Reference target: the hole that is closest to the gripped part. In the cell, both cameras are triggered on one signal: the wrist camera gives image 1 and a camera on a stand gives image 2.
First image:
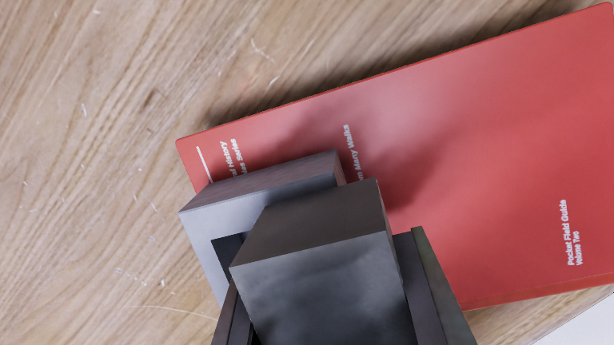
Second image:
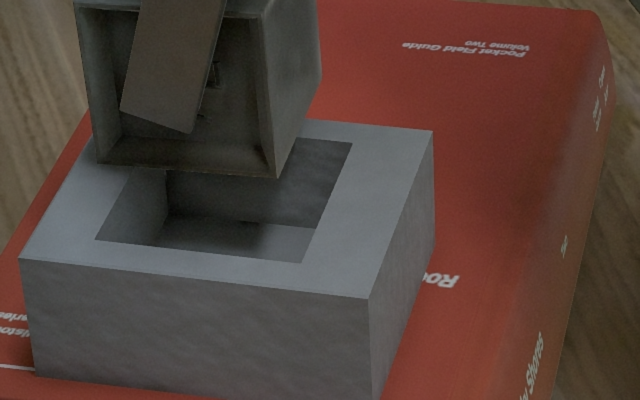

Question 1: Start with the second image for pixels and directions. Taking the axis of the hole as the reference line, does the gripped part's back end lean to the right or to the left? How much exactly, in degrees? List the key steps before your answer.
Leading end at (212, 119)
10 mm back along its center line: (209, 91)
If it were straight, that would be at (209, 90)
The difference has a component of 0.7 px to the left
At about 3.43 px/mm, that's 0.7 / 3.43 = 0.2 mm
Its back end leans asin(0.2 / 10) = 1° that way, so its leading end points to the right
Final answer: 1° left
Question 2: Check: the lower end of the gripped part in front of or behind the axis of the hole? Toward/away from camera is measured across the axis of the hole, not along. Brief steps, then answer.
The second image: leading end at (212, 119), hole at (226, 190)
The first image: leading end at (335, 242), hole at (283, 276)
Let g be the gap along the axis, d the offset away from the second image's camera, and s the offset to the right in the second image
s ≈ -2.4 mm
In the second image it looks 21.0 mm out along the axis: 0.82 g + 0.57 d = 21.0
In the first image it looks -22.2 mm out along the axis: 0.58 g - 0.64 d + 0.5 s = -22.2
Solving: g = 1.7 mm, d = 34.4 mm
Final answer: Behind
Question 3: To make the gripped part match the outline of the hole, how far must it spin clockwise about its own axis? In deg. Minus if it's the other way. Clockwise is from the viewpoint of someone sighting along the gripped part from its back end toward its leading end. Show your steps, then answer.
Across its leading end, its midline runs from (125, 113) to (301, 126)
Matched to the hole, that would run from (125, 112) to (300, 127)
So it's rolled about 1° anticlockwise
Final answer: 1
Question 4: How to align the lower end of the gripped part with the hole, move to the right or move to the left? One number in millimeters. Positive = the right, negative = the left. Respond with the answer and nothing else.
2.4
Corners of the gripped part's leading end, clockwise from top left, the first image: (264, 206), (375, 176), (405, 277), (300, 299)
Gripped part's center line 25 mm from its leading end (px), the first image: (332, 270)
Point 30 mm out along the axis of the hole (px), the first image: (271, 317)
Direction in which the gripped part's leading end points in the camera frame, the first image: [0.12, -0.30, 0.95]
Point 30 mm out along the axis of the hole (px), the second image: (219, 100)
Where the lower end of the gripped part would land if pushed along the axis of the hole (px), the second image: (212, 124)
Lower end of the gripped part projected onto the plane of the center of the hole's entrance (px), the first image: (335, 240)
